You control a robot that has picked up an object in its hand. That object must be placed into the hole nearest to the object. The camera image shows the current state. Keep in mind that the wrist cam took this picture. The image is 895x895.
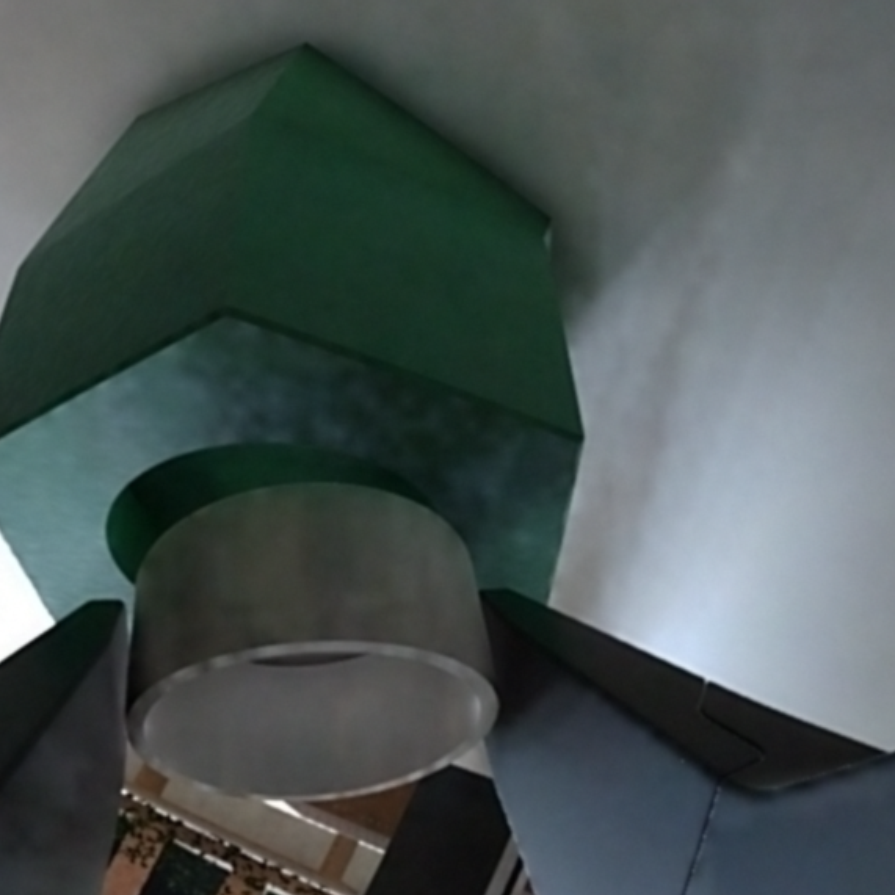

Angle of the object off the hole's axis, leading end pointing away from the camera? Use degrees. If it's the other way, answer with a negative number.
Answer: 2

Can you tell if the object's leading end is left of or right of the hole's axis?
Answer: Right

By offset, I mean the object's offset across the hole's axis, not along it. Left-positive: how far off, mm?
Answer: -3.4 mm

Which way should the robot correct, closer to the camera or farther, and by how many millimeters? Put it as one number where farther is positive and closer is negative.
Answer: +1.1 mm

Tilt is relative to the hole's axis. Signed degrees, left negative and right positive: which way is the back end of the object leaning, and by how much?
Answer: +5°

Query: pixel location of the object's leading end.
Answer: (304, 579)

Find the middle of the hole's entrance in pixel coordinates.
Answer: (276, 553)

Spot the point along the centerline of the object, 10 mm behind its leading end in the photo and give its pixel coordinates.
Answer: (308, 656)

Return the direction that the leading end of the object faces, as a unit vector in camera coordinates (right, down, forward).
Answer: [-0.01, -0.78, 0.62]

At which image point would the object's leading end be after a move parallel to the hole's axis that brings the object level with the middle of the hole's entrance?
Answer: (305, 550)
